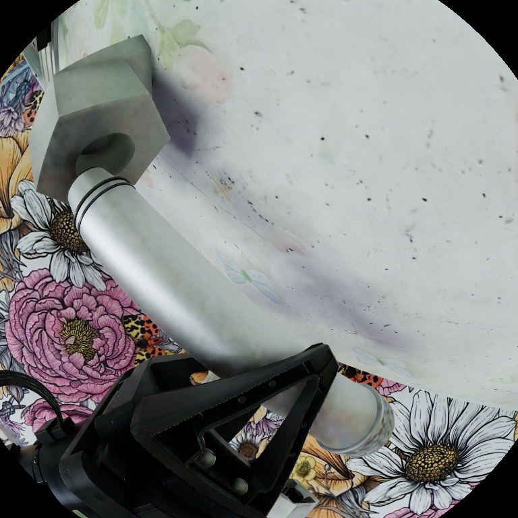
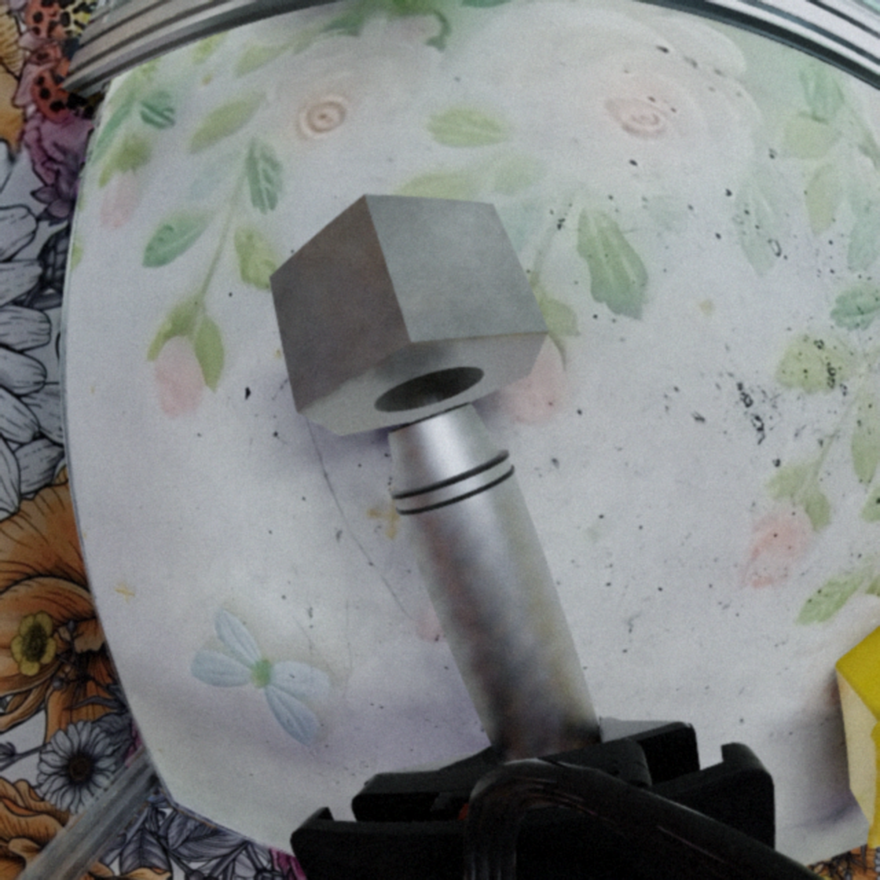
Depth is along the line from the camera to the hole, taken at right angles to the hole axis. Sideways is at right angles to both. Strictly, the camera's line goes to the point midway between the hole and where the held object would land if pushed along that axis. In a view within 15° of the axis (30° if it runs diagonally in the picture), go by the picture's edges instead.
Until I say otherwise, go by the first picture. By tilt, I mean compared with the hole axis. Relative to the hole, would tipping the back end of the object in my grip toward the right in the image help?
No

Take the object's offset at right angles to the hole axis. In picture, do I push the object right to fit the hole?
Yes

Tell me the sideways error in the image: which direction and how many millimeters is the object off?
Left, 14.7 mm

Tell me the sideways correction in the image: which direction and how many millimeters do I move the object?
Right, 14.7 mm
